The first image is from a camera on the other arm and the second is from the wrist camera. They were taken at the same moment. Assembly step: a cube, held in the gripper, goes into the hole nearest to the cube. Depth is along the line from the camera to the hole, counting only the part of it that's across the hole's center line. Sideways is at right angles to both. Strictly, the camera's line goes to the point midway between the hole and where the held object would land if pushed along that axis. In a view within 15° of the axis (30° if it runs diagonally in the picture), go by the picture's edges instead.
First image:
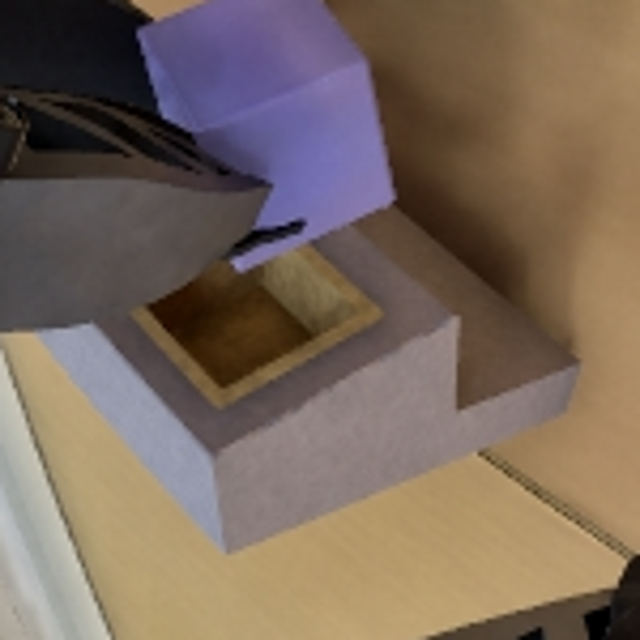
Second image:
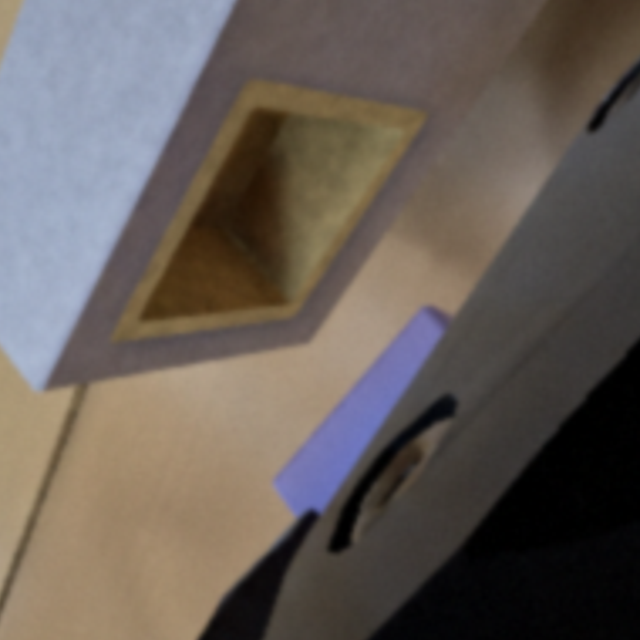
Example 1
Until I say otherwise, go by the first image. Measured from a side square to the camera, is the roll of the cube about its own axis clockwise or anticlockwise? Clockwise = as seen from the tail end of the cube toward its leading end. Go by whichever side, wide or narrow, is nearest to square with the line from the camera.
anticlockwise
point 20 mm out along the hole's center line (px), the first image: (234, 209)
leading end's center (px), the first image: (283, 184)
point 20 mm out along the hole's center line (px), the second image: (373, 331)
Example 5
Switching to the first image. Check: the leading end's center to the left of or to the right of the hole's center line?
right
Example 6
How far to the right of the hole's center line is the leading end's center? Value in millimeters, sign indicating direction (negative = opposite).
8.3
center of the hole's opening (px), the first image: (240, 297)
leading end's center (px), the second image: (403, 408)
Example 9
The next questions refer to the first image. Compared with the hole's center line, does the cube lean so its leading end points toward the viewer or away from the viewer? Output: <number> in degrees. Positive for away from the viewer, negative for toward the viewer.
2.5
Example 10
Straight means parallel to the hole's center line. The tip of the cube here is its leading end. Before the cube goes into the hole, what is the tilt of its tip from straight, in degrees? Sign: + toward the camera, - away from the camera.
-2.5°
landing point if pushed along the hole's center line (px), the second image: (275, 264)
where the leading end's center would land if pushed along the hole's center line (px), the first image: (288, 308)
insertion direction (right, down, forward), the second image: [-0.64, -0.73, 0.25]
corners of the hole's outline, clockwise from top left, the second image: (253, 106), (405, 129), (291, 304), (135, 322)
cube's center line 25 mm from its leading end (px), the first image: (252, 62)
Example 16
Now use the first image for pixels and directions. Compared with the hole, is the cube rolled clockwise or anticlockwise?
clockwise
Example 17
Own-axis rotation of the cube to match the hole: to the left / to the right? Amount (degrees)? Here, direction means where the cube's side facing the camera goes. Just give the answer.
right, 12.9°
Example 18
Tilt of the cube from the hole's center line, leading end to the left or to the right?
right
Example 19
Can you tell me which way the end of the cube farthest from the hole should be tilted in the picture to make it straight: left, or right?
Right
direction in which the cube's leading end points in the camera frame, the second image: [-0.57, -0.71, 0.42]
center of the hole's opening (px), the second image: (275, 222)
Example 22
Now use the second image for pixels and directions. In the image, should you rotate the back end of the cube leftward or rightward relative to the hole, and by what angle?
Rightward, 1.8°
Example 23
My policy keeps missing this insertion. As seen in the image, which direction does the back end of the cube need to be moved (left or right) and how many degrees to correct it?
Right, 1.8 degrees
